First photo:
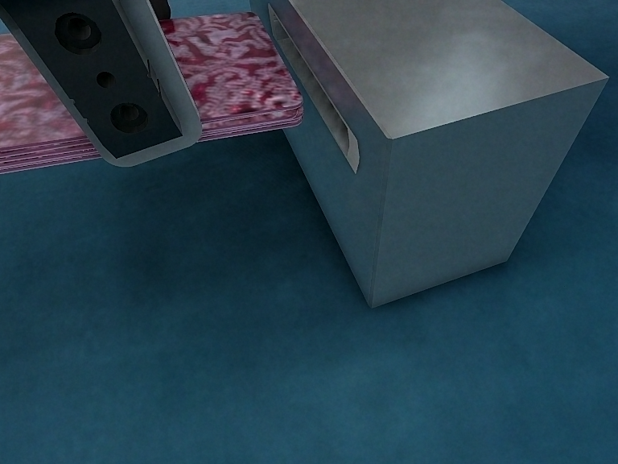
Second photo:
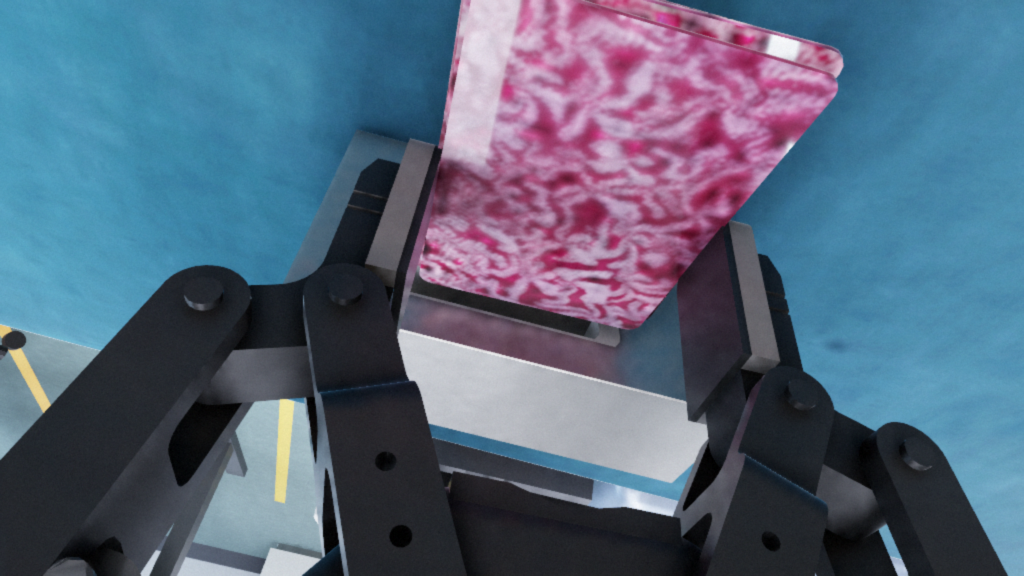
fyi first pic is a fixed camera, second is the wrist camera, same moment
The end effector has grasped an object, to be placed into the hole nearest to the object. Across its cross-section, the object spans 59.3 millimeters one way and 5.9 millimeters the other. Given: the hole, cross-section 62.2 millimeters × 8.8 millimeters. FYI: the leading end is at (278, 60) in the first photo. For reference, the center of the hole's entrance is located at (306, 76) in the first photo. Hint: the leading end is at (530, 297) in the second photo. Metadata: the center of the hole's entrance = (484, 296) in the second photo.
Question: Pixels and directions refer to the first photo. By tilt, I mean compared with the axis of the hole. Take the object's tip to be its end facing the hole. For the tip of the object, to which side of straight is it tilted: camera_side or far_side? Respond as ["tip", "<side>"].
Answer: ["tip", "far_side"]
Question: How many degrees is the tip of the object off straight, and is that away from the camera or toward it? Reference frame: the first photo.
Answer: 2.2°, away from the camera
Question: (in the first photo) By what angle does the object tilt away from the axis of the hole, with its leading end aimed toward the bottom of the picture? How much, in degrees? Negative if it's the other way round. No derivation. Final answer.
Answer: +5.9
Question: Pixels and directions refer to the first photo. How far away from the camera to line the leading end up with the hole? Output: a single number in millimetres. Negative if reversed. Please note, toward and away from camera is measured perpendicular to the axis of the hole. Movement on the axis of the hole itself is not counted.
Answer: -9.4
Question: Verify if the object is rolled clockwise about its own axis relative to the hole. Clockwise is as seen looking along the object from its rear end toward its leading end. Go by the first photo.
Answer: no
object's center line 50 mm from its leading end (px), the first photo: (94, 83)
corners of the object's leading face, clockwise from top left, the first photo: (255, 11), (307, 101), (307, 121), (256, 30)
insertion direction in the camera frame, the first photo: [0.94, -0.29, 0.16]
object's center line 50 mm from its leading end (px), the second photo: (587, 173)
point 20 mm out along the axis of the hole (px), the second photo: (498, 248)
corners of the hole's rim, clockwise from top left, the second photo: (372, 253), (600, 312), (597, 339), (362, 279)
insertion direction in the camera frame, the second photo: [-0.20, 0.58, 0.79]
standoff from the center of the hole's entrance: 4.7 mm
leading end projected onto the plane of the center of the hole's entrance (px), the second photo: (526, 307)
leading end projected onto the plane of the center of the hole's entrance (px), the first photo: (293, 56)
